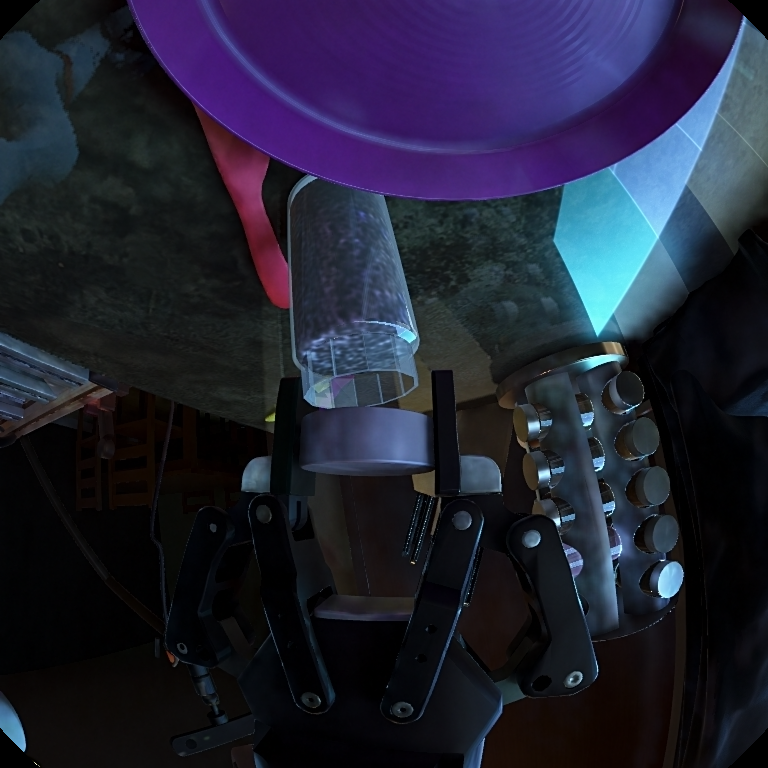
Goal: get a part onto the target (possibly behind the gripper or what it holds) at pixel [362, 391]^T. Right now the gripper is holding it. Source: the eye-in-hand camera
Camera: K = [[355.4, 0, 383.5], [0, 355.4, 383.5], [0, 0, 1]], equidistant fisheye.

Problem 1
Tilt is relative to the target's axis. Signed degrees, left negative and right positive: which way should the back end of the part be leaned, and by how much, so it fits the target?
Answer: +10°
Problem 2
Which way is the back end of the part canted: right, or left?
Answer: It's canted left.
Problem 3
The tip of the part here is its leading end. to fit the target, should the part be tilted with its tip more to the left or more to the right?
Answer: left
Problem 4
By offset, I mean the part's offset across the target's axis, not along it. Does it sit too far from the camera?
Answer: Yes.
